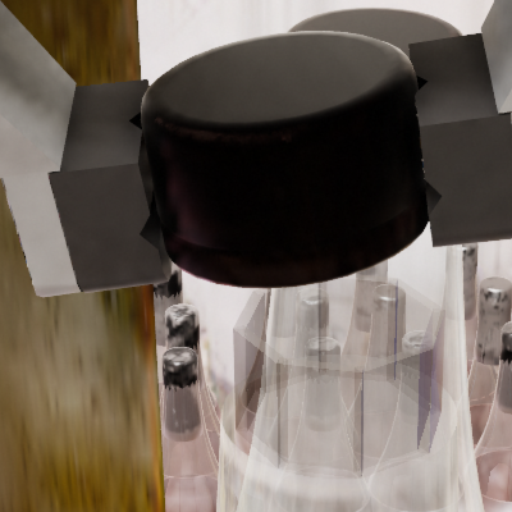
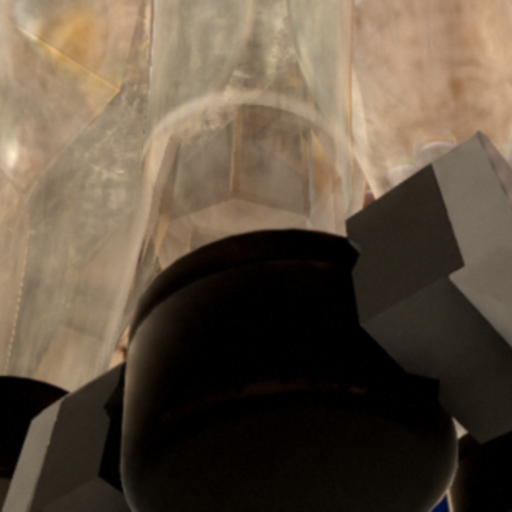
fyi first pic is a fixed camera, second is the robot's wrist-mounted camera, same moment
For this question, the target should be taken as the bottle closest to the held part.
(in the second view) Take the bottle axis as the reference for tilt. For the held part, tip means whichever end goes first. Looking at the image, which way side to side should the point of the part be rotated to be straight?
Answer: Right

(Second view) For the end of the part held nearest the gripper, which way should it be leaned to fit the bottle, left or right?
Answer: left

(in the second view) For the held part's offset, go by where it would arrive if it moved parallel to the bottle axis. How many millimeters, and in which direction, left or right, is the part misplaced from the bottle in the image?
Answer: 3.5 mm, right

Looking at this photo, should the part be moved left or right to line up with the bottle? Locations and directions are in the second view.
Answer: It should be moved left.

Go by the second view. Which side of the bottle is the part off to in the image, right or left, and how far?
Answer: Right, 3.5 mm

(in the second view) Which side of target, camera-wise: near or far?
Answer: Near.

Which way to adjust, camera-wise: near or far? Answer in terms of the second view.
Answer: Far.

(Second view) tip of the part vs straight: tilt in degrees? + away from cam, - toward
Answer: +5°

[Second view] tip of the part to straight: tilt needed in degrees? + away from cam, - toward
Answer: -5°

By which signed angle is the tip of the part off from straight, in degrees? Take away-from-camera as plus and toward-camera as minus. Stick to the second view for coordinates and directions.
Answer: +5°
